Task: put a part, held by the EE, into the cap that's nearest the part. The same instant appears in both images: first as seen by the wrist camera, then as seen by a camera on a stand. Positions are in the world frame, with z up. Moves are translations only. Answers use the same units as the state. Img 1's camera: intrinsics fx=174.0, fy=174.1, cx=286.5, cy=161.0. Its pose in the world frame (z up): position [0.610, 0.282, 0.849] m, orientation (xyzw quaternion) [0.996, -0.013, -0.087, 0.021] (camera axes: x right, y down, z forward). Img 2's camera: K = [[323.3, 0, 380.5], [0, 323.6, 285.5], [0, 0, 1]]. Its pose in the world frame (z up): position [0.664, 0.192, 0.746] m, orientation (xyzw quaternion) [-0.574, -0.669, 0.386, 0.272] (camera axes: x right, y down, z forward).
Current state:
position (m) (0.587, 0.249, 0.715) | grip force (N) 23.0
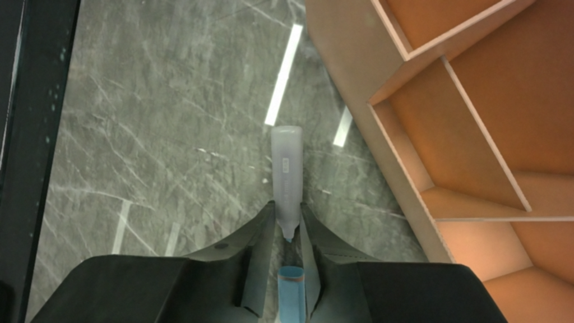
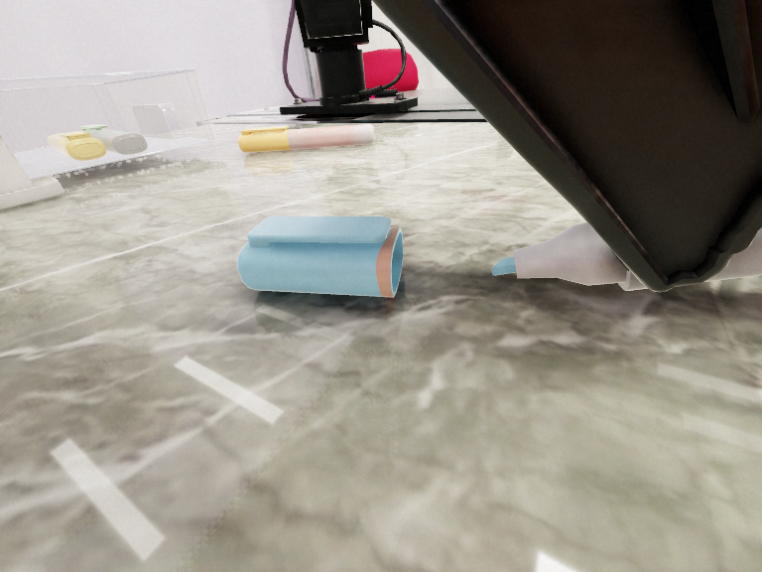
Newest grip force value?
23.0 N
